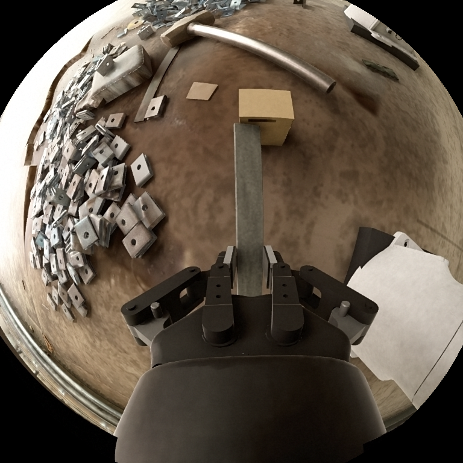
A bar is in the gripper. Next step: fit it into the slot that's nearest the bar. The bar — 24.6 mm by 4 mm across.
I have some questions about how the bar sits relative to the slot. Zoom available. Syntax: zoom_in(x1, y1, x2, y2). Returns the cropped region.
zoom_in(190, 80, 330, 220)
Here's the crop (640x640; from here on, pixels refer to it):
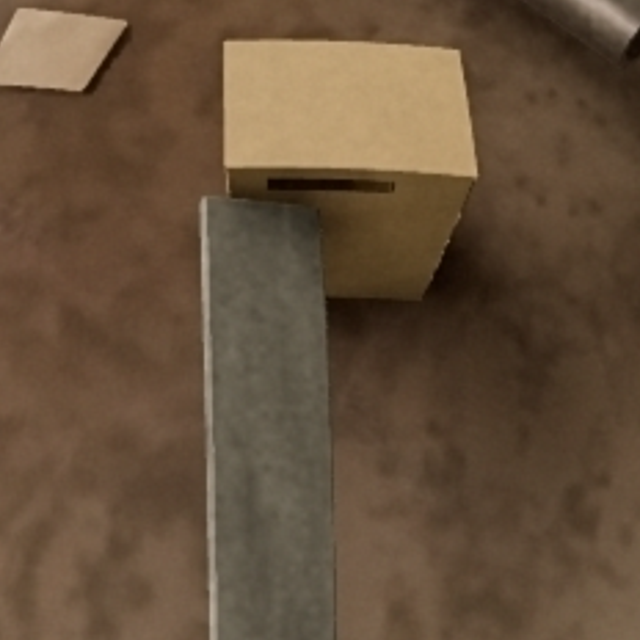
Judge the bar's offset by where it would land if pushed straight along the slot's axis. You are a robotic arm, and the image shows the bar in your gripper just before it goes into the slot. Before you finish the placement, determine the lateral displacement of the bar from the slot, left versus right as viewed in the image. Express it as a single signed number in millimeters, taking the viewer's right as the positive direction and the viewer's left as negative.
-14 mm
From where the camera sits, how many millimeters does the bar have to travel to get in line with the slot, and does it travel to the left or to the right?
14 mm, to the right
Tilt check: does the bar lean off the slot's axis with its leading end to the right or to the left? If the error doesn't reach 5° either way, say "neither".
neither
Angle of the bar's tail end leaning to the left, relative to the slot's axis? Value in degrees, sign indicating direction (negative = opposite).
-2
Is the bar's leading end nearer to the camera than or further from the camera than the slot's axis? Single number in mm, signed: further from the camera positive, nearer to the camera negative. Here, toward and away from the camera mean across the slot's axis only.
+5
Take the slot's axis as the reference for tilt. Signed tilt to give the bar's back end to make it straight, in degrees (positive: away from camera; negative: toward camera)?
-3°
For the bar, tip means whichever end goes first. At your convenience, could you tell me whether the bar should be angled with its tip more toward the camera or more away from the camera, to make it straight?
Away
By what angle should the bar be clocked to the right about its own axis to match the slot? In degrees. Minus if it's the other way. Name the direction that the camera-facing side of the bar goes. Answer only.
-17
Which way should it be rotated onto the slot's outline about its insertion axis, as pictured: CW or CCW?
CCW
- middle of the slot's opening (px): [331, 184]
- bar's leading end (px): [260, 204]
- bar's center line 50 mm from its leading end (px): [269, 435]
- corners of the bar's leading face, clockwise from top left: [203, 194], [320, 206], [314, 214], [199, 203]
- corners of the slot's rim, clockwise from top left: [266, 178], [396, 181], [393, 193], [267, 189]
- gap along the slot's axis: 2 mm
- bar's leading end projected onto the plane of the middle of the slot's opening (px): [260, 197]
